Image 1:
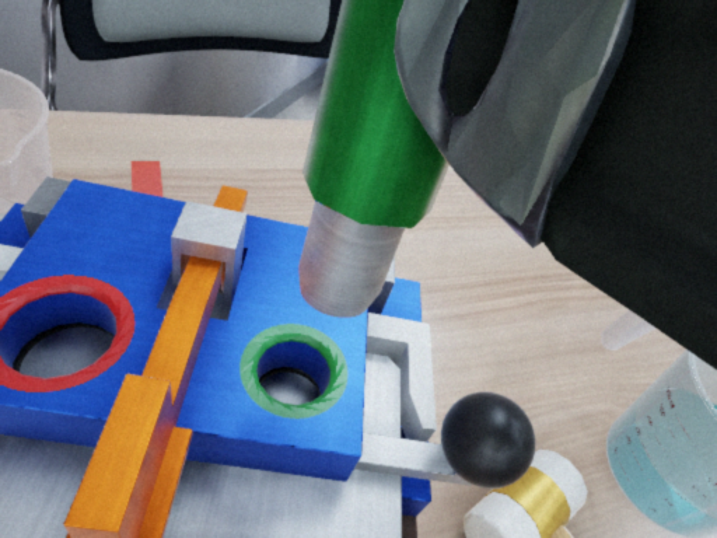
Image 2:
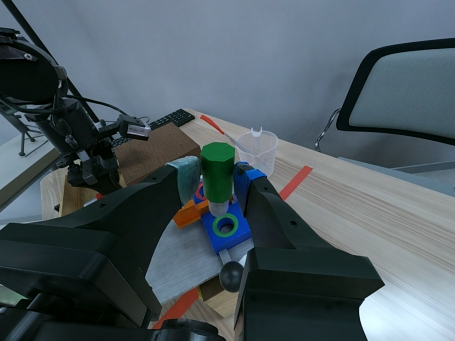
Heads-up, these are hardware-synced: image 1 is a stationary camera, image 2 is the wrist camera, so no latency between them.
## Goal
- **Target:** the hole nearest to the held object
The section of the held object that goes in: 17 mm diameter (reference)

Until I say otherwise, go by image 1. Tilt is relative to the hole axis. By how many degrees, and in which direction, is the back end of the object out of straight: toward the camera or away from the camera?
12.0°, away from the camera
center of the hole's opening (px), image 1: [295, 367]
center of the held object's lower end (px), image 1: [334, 294]
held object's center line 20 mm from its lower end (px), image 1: [361, 210]
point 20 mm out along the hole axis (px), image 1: [308, 320]
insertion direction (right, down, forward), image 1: [-0.23, 0.66, 0.71]
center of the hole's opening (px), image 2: [225, 224]
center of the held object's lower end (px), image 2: [218, 210]
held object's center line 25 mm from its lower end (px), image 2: [218, 191]
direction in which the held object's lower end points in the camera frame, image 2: [-0.03, 0.77, 0.64]
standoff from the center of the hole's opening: 0.0322 m
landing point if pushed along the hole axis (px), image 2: [225, 228]
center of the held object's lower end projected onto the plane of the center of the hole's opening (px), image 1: [308, 376]
